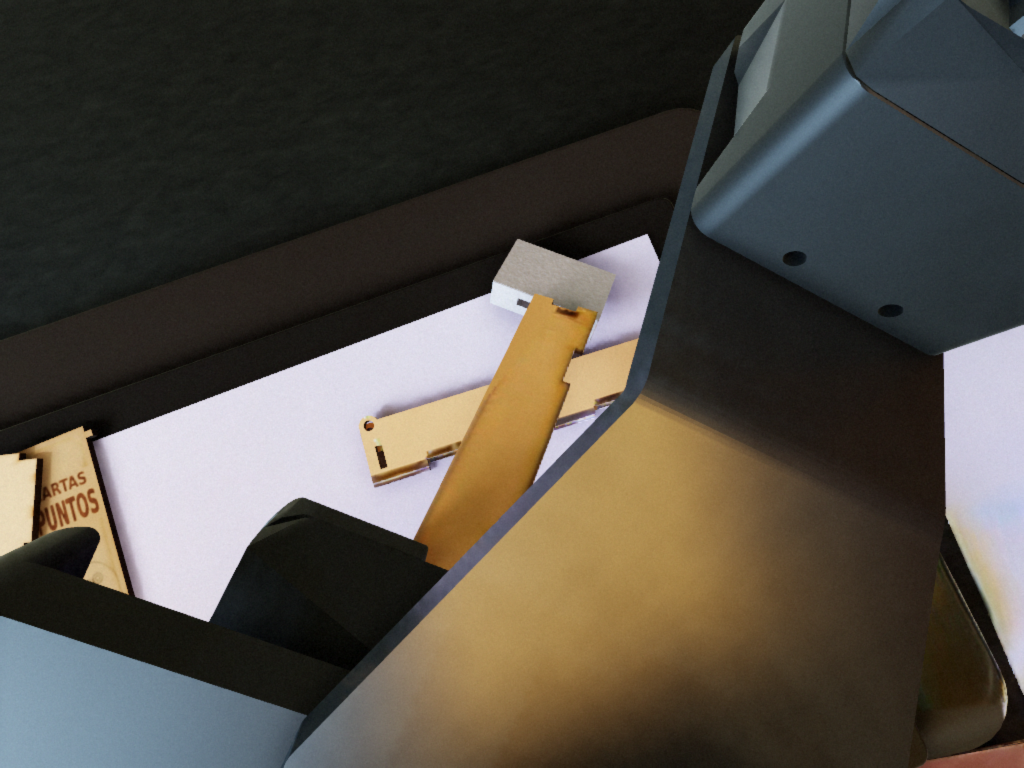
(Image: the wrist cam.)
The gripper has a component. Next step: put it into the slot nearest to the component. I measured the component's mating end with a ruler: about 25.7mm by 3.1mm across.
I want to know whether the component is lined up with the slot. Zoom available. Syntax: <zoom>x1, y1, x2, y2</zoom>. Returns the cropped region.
<zoom>380, 170, 700, 490</zoom>
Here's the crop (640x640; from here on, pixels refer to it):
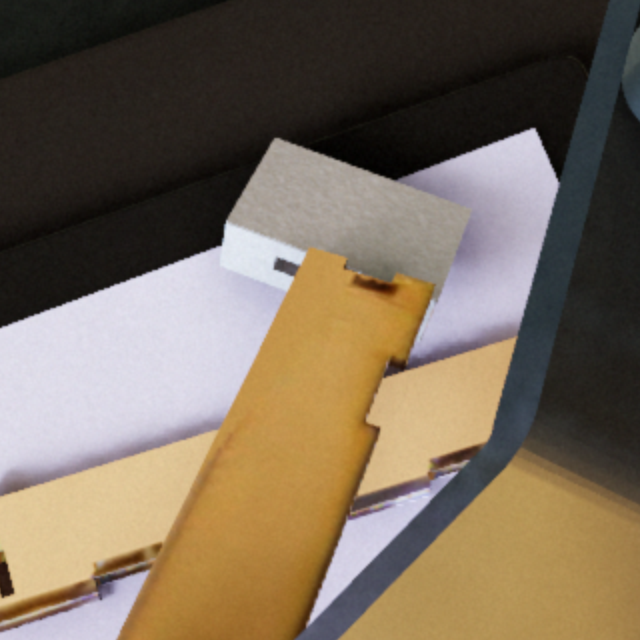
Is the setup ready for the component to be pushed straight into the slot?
Not yet. Swing the component's tail end 2.0° toward the camera, pivoting on its leading end. Roll it 6.1° clockwise, as seen from its tail end. Move the component 5.5 mm left and 10.8 mm away from the camera. Then guide it straight in.
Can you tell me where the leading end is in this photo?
x=371, y=270
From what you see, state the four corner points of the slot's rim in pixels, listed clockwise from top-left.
x=275, y=256, x=396, y=301, x=392, y=314, x=272, y=269
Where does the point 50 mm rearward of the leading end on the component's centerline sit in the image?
x=282, y=472
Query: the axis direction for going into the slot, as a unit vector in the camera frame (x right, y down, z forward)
[0.35, -0.74, 0.57]
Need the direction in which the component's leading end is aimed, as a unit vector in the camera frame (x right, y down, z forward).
[0.35, -0.76, 0.54]
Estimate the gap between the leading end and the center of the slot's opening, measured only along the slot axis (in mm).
2.7 mm
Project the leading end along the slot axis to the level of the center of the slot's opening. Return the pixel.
x=374, y=261
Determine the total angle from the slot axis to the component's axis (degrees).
2.0°
